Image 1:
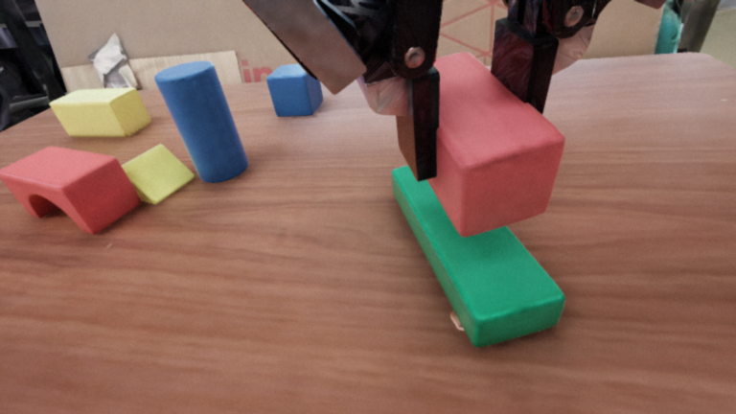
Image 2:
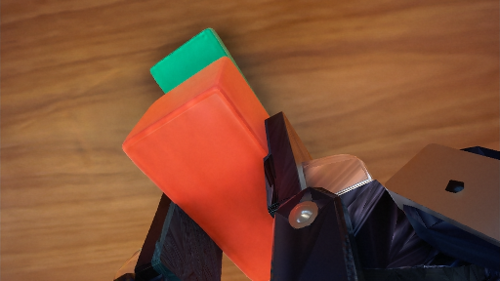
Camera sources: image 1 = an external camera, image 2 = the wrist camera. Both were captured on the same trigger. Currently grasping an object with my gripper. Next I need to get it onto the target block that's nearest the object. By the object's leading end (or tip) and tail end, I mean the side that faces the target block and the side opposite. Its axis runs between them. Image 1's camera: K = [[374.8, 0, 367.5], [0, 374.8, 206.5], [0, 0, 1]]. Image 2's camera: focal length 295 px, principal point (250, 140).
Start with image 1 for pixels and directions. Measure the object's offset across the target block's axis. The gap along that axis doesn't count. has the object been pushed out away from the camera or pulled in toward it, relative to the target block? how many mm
pushed out away from the camera, 5.5 mm
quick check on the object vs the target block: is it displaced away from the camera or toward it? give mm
away from the camera, 5.5 mm
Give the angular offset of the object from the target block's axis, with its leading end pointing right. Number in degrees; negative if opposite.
0
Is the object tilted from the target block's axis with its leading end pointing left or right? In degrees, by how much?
0 degrees
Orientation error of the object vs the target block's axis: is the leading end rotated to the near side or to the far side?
Far side
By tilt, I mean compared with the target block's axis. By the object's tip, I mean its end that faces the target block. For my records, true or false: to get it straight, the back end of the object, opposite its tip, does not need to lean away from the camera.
False
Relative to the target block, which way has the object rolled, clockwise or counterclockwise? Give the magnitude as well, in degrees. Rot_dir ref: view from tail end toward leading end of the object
0 degrees
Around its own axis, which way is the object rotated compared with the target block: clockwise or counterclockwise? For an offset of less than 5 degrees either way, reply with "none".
none
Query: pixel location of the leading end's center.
(463, 169)
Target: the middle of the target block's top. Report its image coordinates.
(458, 216)
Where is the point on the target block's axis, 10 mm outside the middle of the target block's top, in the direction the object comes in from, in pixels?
(458, 195)
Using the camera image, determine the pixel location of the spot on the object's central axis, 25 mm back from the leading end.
(465, 109)
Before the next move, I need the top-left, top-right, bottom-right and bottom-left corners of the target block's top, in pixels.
(389, 168), (447, 155), (570, 296), (477, 322)
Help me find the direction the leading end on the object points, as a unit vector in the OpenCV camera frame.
[0.15, 0.69, 0.71]
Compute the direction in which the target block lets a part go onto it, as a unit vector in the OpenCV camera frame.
[0.12, 0.80, 0.59]
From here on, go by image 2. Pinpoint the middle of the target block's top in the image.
(243, 146)
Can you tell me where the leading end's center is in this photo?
(242, 149)
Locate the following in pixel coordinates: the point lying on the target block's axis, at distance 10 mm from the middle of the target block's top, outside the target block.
(242, 155)
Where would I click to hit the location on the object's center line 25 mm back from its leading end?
(240, 196)
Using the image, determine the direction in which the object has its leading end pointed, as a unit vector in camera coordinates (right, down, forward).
[0.00, -0.48, 0.88]
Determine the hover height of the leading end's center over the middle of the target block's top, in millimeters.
17.6 mm
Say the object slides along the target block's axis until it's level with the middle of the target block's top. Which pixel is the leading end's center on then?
(245, 133)
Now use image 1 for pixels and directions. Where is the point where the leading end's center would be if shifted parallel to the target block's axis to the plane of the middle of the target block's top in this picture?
(462, 208)
